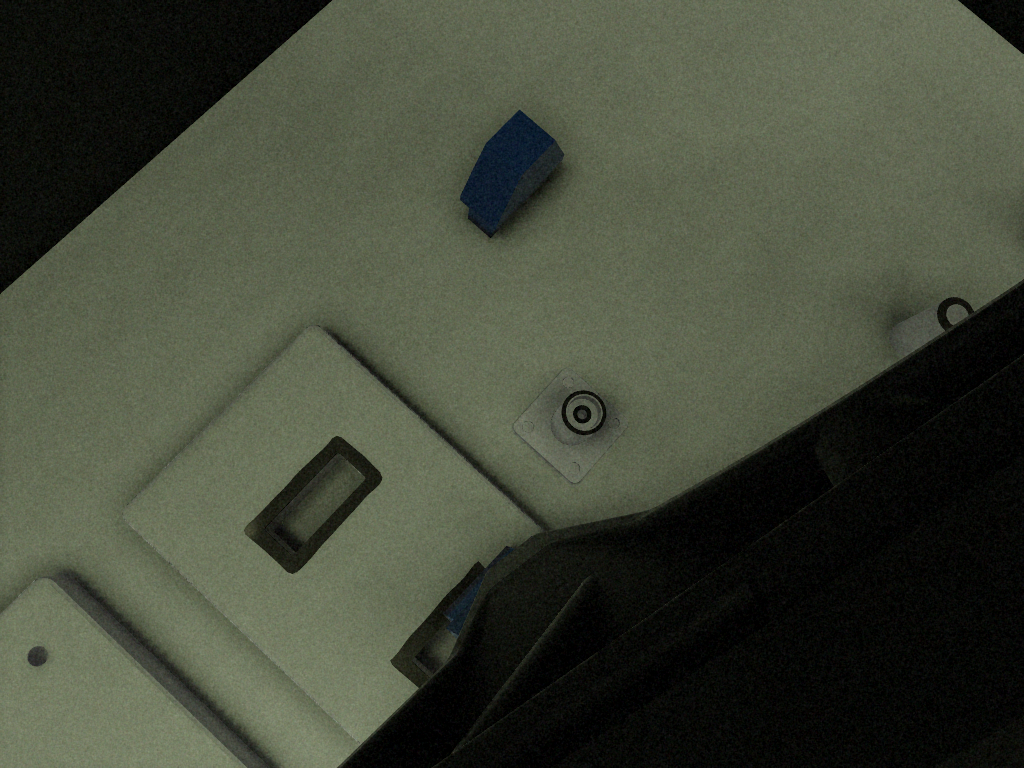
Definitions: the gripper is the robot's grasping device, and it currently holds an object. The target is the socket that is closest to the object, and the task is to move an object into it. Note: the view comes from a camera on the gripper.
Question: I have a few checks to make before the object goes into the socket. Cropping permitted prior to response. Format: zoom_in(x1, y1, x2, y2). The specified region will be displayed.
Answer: zoom_in(330, 460, 600, 730)
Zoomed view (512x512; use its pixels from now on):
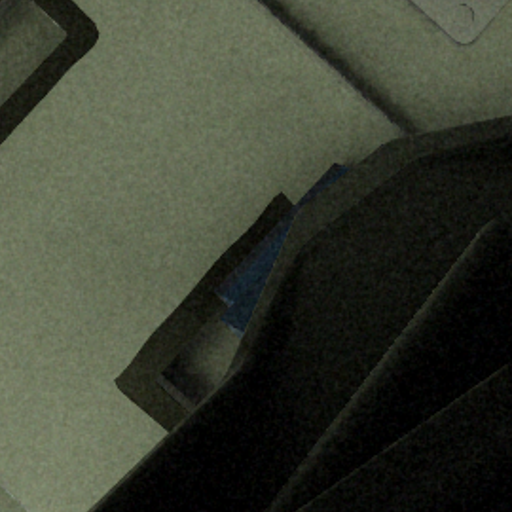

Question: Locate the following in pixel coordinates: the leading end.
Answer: [302, 255]

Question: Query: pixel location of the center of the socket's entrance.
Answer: [257, 341]

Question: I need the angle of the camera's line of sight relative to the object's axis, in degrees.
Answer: 24.1

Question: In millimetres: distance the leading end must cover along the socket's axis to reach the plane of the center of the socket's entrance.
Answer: Can't tell exactly from nearly end-on: probably 0 to 9 mm. A side view would help.

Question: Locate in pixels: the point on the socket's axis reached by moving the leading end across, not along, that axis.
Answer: [259, 345]

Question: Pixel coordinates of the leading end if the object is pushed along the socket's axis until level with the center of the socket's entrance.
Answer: [299, 254]

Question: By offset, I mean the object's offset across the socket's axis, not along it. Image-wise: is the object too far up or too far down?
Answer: Too far up

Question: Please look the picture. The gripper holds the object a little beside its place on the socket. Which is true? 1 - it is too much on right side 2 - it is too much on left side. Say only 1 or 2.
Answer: 1

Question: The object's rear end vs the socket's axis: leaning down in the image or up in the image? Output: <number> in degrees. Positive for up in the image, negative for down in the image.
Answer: -7.9

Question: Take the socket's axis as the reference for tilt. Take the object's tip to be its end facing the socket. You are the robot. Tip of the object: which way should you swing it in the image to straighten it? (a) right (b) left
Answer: a

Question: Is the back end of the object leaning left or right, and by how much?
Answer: Right, 17.9°
